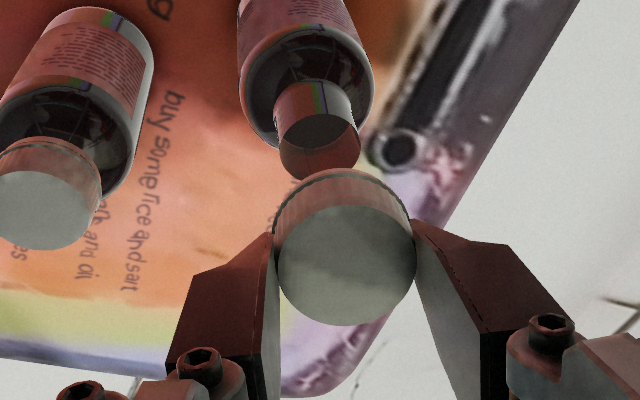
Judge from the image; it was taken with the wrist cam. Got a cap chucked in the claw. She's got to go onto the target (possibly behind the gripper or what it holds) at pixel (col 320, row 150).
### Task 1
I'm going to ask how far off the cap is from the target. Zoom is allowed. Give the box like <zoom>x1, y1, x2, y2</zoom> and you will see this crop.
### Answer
<zoom>190, 0, 520, 330</zoom>
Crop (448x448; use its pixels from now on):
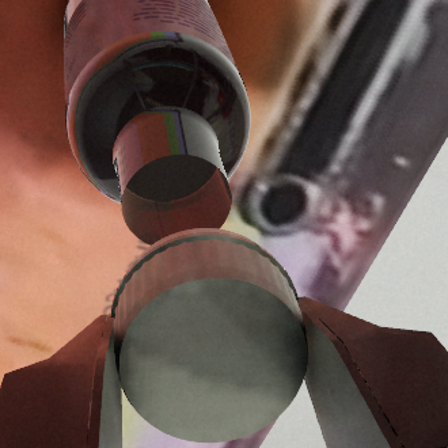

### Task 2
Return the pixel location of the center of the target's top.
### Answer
(176, 203)

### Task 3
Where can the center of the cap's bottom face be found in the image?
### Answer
(202, 307)

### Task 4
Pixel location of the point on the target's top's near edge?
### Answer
(166, 155)

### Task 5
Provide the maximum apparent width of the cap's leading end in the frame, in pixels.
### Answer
174 px

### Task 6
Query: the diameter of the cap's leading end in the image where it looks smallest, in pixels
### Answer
155 px

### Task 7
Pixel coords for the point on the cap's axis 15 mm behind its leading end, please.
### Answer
(211, 351)

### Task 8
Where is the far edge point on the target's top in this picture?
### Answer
(187, 248)

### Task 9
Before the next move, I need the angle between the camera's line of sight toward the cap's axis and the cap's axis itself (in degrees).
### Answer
26°

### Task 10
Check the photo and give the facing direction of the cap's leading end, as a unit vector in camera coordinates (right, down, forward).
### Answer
[-0.06, -0.40, 0.92]

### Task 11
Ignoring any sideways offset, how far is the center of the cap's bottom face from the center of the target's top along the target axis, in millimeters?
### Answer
32 mm

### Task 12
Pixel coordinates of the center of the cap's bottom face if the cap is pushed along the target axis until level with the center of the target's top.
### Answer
(179, 205)

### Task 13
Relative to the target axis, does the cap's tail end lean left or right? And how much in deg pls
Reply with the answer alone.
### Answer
left, 1°

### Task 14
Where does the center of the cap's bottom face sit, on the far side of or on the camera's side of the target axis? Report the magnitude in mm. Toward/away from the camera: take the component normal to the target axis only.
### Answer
far side, 1 mm

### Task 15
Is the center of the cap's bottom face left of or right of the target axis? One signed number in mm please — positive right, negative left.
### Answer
0

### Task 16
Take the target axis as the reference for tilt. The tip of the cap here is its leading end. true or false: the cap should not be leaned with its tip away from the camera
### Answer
true
